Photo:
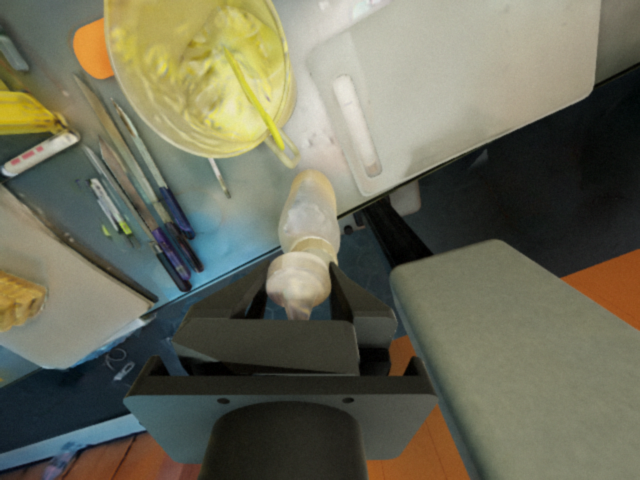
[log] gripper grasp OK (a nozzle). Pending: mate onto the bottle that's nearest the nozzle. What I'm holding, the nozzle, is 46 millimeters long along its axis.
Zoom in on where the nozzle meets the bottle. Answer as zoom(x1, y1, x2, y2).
zoom(230, 220, 350, 340)
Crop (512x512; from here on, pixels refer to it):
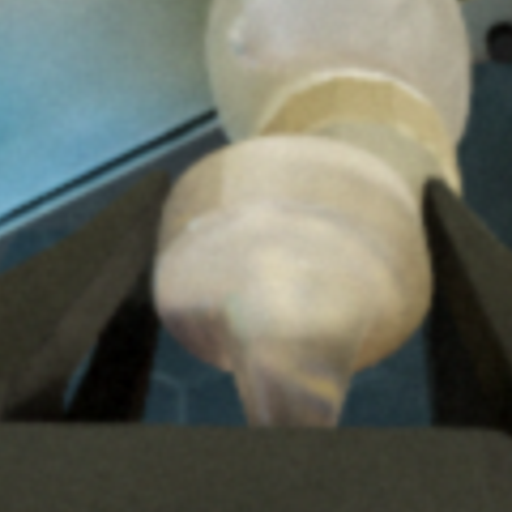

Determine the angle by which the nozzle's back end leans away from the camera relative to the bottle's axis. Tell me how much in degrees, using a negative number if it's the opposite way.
10

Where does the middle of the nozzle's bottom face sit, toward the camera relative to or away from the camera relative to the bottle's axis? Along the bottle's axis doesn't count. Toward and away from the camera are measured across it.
toward

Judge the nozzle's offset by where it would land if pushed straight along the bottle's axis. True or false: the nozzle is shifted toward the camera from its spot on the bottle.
True

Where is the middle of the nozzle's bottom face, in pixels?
(293, 224)

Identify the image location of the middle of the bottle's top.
(354, 207)

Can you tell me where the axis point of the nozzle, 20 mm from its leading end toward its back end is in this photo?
(285, 318)

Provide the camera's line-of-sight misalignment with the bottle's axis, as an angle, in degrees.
35

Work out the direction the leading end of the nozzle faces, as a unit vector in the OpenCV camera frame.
[-0.01, -0.61, 0.79]

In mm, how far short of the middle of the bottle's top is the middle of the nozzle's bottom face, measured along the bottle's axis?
10.9 mm

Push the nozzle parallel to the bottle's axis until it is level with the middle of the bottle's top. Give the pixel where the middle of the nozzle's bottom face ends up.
(296, 188)

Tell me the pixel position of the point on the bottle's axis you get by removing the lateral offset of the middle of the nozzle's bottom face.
(354, 243)
